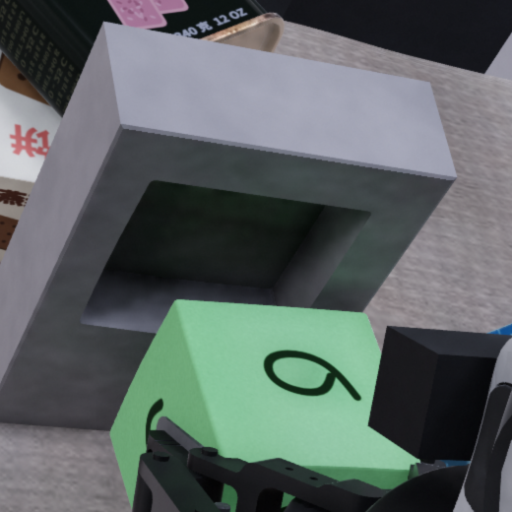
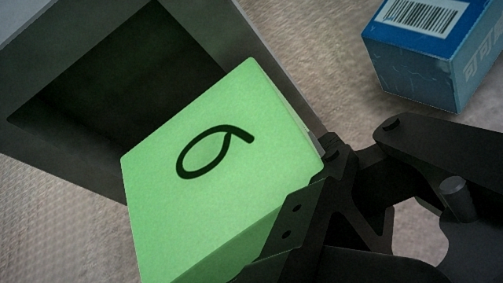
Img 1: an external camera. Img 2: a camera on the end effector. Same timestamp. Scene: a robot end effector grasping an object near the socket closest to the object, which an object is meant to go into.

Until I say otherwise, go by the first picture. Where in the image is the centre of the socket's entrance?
(221, 269)
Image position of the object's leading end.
(234, 372)
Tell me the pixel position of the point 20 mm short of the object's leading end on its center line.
(249, 417)
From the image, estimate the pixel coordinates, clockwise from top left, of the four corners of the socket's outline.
(148, 179), (373, 211), (284, 346), (75, 325)
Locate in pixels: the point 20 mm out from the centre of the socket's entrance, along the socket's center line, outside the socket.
(231, 319)
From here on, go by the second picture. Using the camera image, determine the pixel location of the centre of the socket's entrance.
(144, 111)
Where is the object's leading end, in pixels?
(227, 148)
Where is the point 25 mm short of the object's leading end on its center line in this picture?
(244, 186)
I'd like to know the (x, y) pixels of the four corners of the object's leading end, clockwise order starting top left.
(117, 156), (250, 54), (317, 141), (210, 216)
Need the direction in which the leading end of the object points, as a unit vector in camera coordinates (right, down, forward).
[-0.33, -0.64, 0.70]
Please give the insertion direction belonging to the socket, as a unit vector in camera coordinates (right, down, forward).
[-0.34, -0.72, 0.61]
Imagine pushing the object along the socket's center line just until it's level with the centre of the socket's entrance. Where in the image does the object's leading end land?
(219, 127)
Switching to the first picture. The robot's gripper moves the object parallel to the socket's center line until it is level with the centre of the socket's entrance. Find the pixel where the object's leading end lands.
(228, 339)
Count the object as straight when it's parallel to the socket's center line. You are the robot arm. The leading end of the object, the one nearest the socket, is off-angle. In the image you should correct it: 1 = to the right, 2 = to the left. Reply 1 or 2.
1
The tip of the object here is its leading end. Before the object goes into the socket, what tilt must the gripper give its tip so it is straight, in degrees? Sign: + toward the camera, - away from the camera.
+4°
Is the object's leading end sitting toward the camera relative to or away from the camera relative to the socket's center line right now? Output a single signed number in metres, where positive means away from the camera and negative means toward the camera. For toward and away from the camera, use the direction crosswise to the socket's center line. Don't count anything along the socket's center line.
0.039
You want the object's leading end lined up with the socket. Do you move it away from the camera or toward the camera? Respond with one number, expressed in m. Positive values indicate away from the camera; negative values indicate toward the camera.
-0.039
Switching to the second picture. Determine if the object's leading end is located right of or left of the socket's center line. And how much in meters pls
0.030 m right
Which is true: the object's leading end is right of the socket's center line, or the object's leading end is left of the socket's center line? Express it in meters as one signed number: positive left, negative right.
-0.030
